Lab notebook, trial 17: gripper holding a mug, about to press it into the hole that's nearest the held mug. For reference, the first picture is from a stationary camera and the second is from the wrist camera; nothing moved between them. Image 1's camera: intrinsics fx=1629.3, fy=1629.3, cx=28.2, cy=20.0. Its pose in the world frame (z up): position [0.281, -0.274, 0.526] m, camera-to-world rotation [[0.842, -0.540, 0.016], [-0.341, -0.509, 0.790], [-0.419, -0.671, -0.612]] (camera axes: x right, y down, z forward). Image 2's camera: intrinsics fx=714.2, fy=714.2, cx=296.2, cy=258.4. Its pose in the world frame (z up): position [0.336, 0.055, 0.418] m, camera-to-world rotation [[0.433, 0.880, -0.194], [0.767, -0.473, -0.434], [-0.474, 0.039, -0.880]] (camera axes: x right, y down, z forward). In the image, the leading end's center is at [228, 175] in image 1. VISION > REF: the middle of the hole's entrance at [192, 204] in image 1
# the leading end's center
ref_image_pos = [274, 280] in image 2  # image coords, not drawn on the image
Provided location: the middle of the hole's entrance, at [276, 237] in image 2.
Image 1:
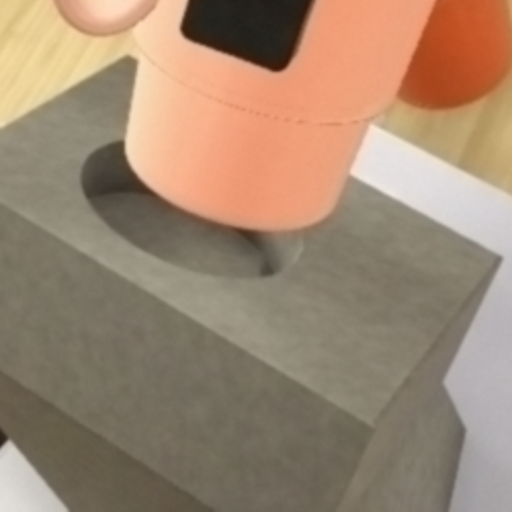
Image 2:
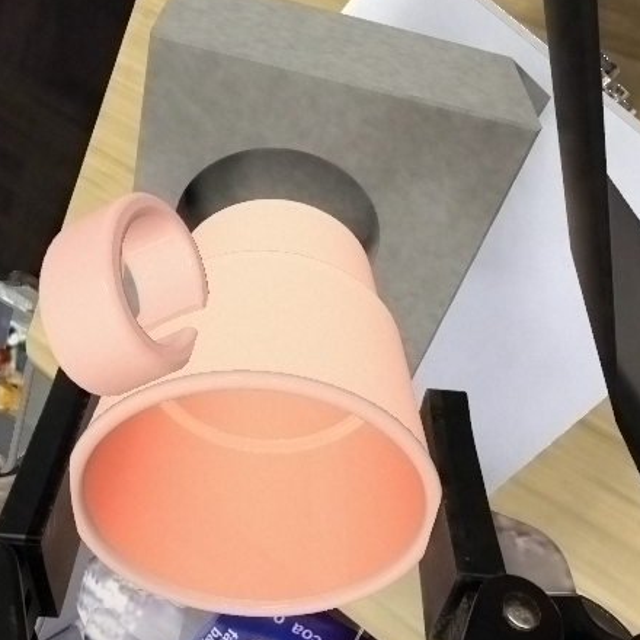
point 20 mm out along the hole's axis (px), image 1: [221, 129]
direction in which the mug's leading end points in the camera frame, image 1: [-0.20, 0.89, 0.40]
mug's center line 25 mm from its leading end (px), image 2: [268, 349]
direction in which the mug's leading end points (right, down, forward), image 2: [0.03, -0.57, 0.82]
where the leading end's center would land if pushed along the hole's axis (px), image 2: [277, 253]
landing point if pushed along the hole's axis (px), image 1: [213, 213]
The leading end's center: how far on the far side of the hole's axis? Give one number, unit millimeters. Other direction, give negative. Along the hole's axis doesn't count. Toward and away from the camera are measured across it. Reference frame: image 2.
5.0
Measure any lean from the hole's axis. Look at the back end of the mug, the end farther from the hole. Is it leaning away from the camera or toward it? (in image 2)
Toward it
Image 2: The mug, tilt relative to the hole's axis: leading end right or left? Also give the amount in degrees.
1.0° left
